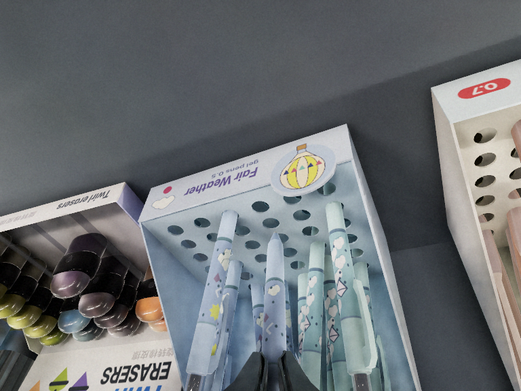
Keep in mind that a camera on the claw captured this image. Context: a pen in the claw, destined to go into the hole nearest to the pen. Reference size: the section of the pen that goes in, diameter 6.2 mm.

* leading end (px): (275, 232)
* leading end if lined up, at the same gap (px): (270, 230)
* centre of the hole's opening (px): (271, 223)
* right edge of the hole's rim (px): (279, 223)
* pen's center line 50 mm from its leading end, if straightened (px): (274, 300)

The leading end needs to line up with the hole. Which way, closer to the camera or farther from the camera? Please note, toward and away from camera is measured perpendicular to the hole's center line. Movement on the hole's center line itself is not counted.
closer
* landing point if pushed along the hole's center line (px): (275, 226)

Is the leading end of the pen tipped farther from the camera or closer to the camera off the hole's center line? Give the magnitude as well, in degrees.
farther, 15.5 deg

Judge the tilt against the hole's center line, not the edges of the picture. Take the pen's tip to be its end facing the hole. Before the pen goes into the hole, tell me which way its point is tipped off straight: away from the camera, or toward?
Away
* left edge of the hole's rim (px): (262, 223)
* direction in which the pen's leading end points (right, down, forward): [0.05, -0.48, 0.88]
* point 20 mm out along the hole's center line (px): (270, 247)
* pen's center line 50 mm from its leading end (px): (274, 284)
